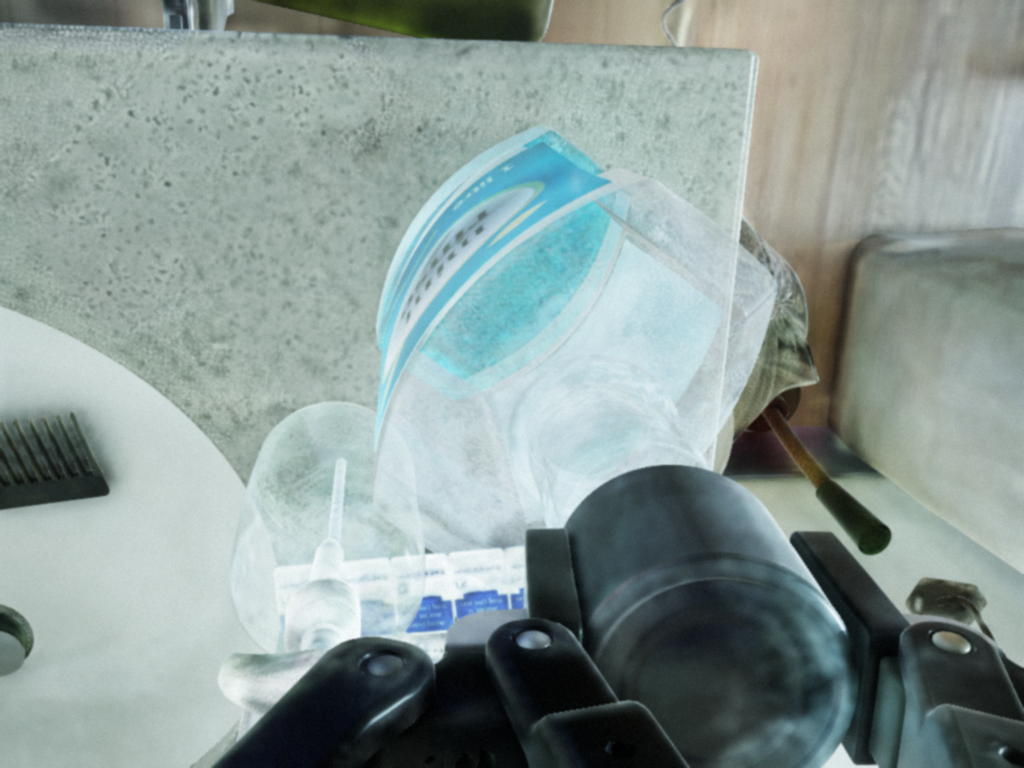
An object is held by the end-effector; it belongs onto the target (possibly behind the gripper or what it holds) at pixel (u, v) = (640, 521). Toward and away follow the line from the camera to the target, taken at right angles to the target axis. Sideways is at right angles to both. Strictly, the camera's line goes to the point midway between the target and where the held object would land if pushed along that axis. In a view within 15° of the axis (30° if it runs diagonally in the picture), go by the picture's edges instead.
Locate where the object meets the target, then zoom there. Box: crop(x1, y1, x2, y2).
crop(400, 228, 940, 768)
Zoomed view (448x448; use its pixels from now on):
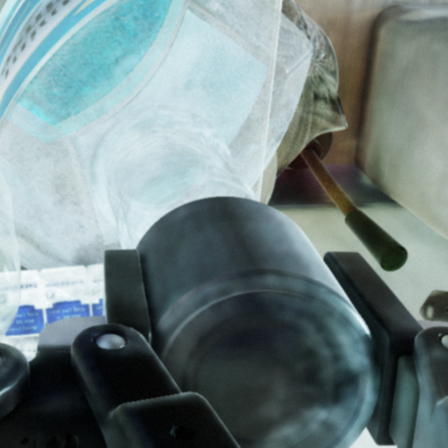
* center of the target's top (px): (199, 243)
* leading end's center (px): (223, 285)
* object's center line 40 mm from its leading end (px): (261, 379)
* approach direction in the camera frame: [-0.13, -0.34, 0.93]
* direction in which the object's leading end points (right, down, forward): [0.00, -0.21, 0.98]
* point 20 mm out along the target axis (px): (222, 286)
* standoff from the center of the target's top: 20.0 mm
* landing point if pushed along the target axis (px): (199, 242)

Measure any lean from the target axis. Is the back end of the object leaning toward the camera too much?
Yes

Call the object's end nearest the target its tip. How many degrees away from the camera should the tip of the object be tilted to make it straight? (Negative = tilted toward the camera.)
-11°

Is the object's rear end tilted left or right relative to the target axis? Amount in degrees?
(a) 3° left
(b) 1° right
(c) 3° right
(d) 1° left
a

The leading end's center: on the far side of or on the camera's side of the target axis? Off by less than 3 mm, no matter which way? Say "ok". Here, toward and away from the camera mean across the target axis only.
ok
